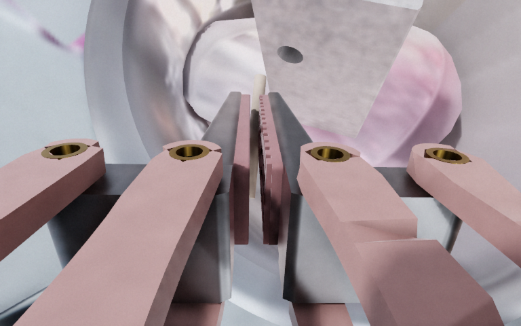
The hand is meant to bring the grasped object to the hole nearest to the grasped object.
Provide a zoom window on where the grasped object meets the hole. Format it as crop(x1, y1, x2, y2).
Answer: crop(180, 20, 310, 150)
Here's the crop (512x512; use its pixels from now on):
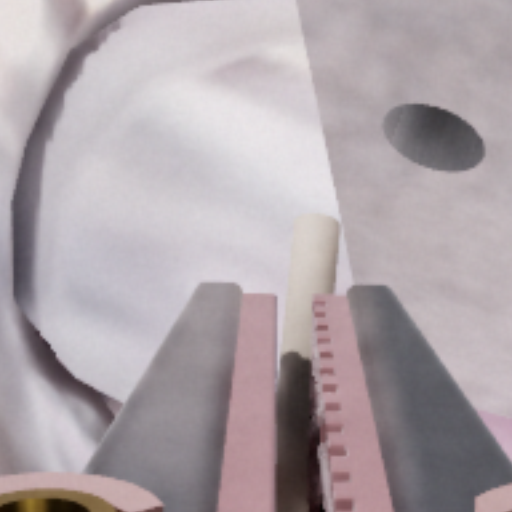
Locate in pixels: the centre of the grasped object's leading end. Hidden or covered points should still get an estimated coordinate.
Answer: [317, 224]
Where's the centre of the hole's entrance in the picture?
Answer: [433, 139]
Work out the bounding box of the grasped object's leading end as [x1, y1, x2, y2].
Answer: [293, 213, 340, 236]
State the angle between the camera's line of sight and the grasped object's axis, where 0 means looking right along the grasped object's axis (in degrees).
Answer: 63°
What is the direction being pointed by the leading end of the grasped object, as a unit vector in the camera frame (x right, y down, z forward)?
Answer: [0.09, -0.98, 0.20]
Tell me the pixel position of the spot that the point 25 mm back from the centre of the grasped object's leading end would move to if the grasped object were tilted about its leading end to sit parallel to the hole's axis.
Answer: [231, 447]
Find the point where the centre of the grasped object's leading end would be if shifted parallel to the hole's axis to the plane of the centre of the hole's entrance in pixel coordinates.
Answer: [341, 161]
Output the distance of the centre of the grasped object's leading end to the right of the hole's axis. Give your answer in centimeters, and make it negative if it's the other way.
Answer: -0.76
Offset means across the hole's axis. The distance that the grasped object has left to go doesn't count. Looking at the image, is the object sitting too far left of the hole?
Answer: Yes
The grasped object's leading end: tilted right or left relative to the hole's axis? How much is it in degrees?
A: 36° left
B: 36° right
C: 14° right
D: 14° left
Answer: D
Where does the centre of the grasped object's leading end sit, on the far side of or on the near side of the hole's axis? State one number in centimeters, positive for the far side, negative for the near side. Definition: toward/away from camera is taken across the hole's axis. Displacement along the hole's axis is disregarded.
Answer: 1.00
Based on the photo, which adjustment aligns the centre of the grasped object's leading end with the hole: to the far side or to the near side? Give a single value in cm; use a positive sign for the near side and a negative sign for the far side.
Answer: 1.00
